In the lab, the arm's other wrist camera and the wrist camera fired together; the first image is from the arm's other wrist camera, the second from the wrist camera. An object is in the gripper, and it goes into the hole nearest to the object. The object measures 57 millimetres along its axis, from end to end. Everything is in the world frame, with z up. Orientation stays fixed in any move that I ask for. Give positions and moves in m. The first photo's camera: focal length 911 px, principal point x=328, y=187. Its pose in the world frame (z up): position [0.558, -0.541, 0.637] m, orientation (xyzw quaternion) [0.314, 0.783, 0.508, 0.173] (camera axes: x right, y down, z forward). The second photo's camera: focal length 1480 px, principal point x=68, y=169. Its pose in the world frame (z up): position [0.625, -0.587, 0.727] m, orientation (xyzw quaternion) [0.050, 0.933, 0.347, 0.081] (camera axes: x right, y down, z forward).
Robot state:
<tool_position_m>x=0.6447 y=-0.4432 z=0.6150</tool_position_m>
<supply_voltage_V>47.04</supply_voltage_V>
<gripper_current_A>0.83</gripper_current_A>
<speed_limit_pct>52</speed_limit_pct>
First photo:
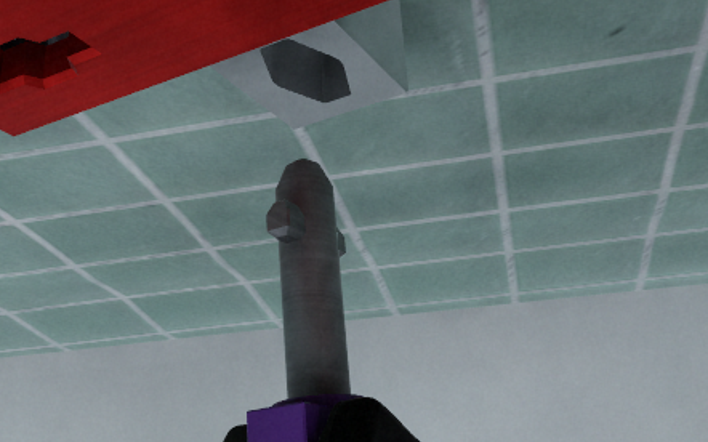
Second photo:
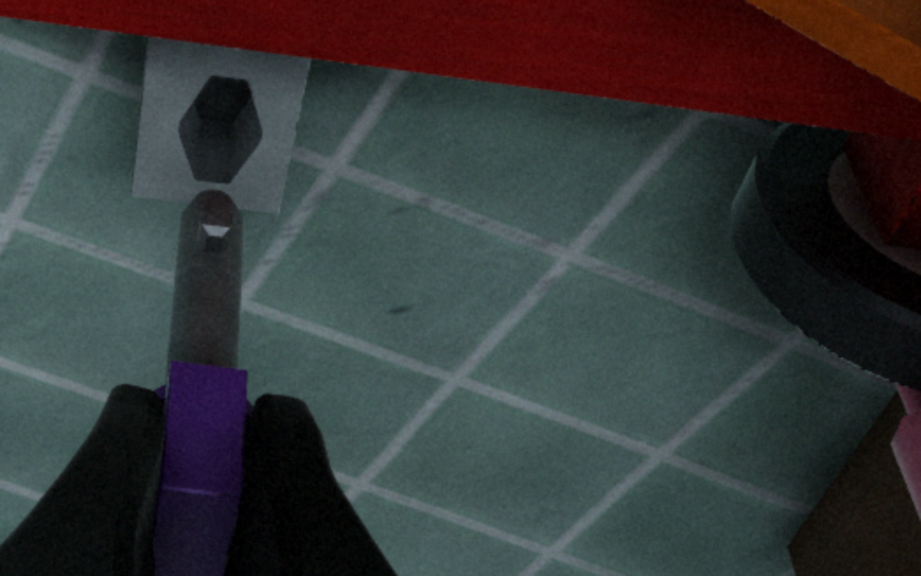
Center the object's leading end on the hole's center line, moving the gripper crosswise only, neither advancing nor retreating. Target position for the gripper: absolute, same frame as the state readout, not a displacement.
x=0.6446 y=-0.4411 z=0.6150
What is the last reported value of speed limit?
52%
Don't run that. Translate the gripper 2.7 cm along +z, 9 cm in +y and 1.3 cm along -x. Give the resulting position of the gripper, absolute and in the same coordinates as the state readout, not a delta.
x=0.6317 y=-0.3532 z=0.6420
